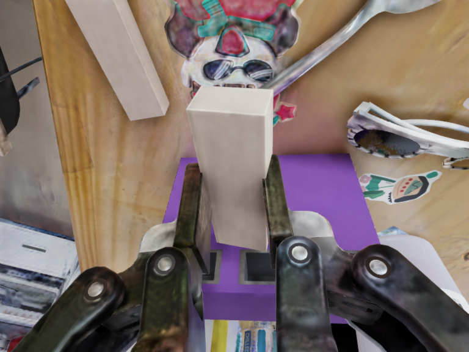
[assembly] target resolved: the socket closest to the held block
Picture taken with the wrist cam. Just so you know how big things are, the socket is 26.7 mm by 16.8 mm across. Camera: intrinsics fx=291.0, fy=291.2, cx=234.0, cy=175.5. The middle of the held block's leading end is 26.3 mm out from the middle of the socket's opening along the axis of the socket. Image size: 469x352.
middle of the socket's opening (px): [269, 266]
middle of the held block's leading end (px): [244, 234]
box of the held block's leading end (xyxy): [216, 218, 271, 252]
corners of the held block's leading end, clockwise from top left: [224, 218], [271, 226], [266, 252], [216, 242]
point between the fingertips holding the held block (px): [234, 174]
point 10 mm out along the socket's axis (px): [269, 256]
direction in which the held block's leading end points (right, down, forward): [0.08, 0.70, 0.71]
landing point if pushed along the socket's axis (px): [247, 261]
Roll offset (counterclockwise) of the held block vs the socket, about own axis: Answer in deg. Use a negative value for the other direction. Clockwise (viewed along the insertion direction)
-11
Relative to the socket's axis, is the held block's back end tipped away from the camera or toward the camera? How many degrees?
toward, 1 degree
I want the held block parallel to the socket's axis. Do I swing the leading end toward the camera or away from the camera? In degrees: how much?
toward, 1 degree
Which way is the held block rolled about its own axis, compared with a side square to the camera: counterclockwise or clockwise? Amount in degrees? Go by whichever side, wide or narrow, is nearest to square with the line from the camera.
clockwise, 18 degrees
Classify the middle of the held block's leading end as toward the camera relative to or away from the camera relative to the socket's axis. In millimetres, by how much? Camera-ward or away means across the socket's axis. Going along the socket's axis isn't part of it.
away, 3 mm
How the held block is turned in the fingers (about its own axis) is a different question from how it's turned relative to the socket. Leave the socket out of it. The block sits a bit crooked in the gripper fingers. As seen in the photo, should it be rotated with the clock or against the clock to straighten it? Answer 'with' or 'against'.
against
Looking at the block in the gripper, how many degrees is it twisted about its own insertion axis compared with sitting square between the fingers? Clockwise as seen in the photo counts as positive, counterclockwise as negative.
15°
